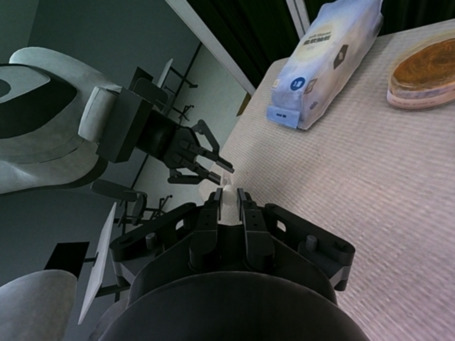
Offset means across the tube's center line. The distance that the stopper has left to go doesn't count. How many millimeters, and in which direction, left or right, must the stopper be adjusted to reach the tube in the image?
3.4 mm, left
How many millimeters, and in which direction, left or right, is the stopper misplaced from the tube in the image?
3.4 mm, right
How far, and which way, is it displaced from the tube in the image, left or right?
3.4 mm right
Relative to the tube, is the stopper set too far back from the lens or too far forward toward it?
Too far back from the lens, 4.5 mm.
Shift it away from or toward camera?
Toward
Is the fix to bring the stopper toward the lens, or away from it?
Toward the lens, 4.5 mm.
